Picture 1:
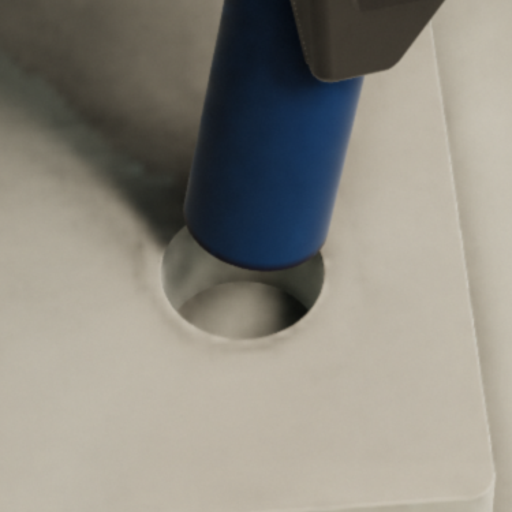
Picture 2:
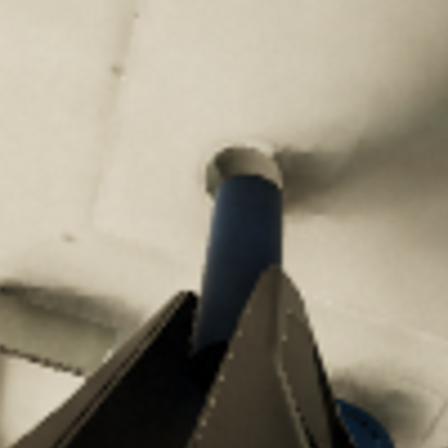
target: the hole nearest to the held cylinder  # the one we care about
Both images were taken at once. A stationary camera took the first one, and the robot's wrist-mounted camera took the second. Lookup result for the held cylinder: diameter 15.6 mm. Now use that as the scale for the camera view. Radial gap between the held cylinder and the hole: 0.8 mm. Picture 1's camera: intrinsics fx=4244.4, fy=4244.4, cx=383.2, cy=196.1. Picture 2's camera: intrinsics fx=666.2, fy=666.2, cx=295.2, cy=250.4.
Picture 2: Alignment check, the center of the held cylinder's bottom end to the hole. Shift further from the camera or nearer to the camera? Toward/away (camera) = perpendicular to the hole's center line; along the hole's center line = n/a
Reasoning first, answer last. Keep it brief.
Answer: Picture 2: leading end at (249, 201), hole at (242, 181)
Picture 1: leading end at (255, 220), hole at (242, 271)
Let g be the gap along the axis, d the offset away from picture 2's camera, and s the offset to the right in picture 2
s ≈ 2.7 mm
In picture 2 it looks 3.7 mm out along the axis: 0.41 g + 0.91 d - 0.02 s = 3.7
In picture 1 it looks 5.4 mm out along the axis: 0.59 g + 0.09 d + 0.8 s = 5.4
Solving: g = 5.2 mm, d = 1.8 mm
Final answer: Nearer

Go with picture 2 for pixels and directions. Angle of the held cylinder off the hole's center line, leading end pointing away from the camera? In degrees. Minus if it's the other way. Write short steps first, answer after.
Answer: Leading end at (249, 201)
30 mm back along its center line: (241, 295)
If it were straight, that would be at (229, 270)
The difference has a component of 22.2 px further from the camera
At about 4.57 px/mm, that's 22.2 / 4.57 = 4.9 mm
Its tail end leans asin(4.9 / 30) = 9° that way, so its leading end points nearer to the camera
Final answer: -9

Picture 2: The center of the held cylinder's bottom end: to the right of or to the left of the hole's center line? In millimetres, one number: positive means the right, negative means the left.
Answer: 2.7

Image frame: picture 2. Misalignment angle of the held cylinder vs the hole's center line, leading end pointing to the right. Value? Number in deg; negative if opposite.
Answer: -6
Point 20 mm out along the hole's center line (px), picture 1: (242, 156)
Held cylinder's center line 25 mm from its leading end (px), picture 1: (292, 51)
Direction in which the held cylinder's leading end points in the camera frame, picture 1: [-0.17, 0.70, 0.70]
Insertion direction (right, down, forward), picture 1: [-0.02, 0.60, 0.80]
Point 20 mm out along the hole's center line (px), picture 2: (230, 221)
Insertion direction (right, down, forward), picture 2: [0.06, -0.49, 0.87]
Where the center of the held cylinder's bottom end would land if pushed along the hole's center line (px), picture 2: (251, 191)
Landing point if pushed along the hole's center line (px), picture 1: (255, 250)
